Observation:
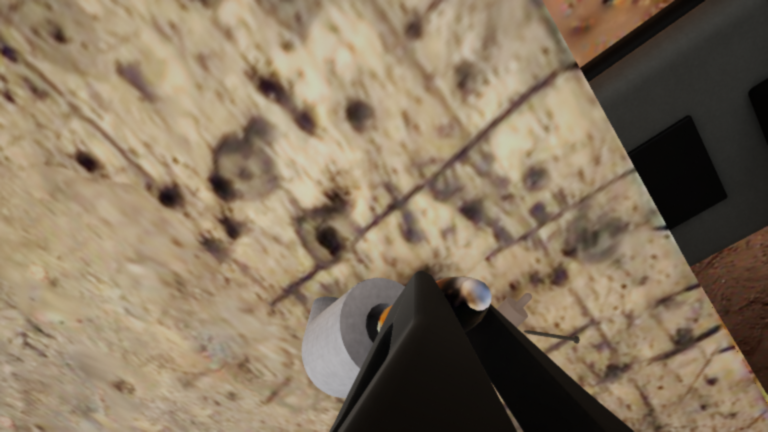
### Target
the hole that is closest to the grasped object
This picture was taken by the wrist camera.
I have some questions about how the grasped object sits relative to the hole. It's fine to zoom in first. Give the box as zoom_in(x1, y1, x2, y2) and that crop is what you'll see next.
zoom_in(280, 150, 540, 410)
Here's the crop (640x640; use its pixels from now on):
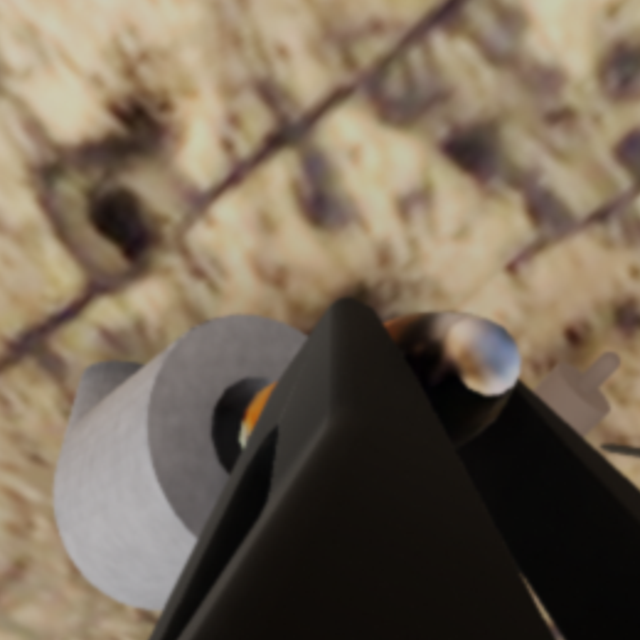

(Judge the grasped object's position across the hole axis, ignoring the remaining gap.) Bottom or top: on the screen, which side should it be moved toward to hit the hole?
top

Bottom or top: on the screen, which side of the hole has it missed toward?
bottom

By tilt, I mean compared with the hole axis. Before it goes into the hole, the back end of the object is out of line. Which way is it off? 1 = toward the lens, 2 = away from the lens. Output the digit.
1

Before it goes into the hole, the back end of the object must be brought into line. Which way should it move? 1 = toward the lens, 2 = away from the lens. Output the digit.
2

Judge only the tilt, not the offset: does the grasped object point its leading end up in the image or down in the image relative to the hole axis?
up

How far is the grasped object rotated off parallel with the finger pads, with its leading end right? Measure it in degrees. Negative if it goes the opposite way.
+1
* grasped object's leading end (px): (291, 436)
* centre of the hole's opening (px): (264, 434)
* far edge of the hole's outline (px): (308, 412)
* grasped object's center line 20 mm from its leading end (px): (355, 413)
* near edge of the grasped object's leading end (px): (243, 461)
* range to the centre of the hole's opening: 12.7 cm
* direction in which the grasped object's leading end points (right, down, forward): [-0.30, 0.37, 0.88]
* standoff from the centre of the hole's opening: 5.5 mm
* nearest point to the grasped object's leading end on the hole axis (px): (286, 423)
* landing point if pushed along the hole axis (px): (269, 448)
